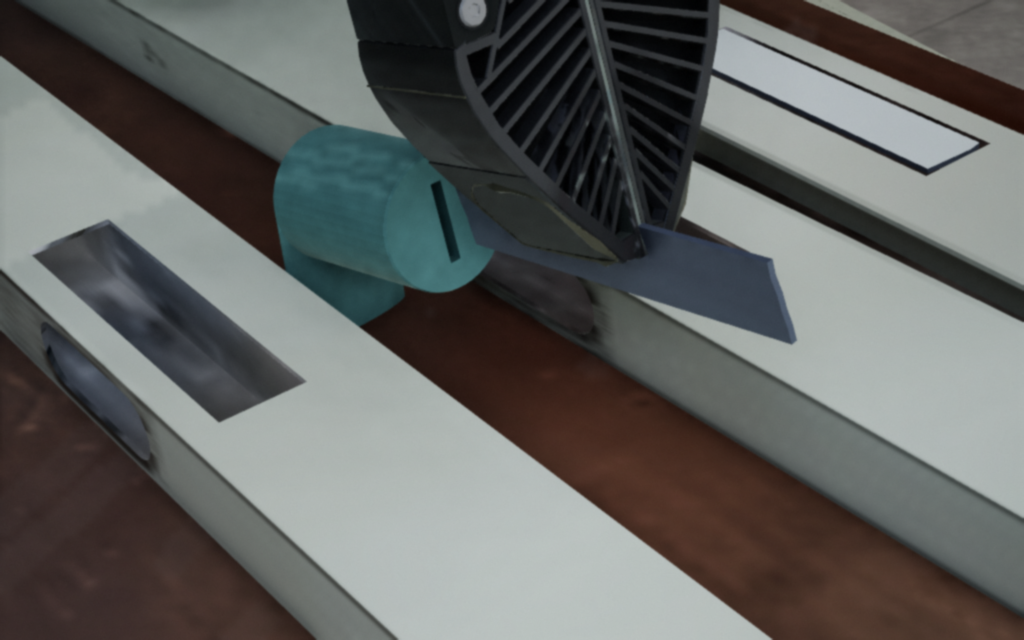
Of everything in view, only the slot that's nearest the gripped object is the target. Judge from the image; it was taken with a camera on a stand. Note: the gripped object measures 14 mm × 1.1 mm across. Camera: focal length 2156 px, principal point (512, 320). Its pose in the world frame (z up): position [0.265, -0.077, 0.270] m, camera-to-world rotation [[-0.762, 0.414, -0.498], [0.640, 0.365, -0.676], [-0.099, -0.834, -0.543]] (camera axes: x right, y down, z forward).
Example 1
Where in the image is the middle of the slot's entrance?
(445, 221)
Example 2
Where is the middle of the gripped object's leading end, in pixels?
(465, 207)
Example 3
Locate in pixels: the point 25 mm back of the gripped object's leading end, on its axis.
(558, 235)
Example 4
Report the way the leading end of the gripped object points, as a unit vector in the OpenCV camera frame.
[-0.61, -0.22, 0.76]
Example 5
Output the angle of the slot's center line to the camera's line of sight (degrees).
37
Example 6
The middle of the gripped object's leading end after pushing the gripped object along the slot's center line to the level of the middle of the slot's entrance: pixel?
(418, 196)
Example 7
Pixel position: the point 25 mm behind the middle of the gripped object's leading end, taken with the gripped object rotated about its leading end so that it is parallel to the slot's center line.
(558, 230)
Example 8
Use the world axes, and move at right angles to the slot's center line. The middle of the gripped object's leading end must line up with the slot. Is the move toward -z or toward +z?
-z
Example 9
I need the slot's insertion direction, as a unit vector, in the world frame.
[0.00, -0.98, -0.20]
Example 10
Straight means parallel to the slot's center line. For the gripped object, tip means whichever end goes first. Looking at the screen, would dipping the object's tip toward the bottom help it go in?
Yes
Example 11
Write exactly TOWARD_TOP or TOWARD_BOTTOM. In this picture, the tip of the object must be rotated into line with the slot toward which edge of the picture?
TOWARD_BOTTOM
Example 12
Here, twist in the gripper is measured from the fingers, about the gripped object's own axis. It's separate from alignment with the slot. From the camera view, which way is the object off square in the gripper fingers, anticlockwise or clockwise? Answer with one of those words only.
anticlockwise
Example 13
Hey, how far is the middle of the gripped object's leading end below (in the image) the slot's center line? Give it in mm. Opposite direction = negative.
-3.2
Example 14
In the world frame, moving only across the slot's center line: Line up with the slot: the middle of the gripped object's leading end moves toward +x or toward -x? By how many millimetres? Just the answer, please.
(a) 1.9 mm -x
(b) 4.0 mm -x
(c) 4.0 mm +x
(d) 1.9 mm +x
b
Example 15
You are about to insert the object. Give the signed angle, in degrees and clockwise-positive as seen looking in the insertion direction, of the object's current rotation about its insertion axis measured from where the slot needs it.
-8°
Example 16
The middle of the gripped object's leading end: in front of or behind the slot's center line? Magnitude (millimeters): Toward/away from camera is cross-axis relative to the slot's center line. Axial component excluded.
7.0 mm in front
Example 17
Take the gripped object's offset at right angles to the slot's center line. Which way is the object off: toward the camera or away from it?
Toward the camera, 7.0 mm.
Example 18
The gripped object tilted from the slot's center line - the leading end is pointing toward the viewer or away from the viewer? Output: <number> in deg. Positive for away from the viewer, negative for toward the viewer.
-1
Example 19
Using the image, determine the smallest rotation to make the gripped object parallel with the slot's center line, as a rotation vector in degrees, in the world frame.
[2, 0, 0]
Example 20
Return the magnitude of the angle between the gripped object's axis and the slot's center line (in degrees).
2
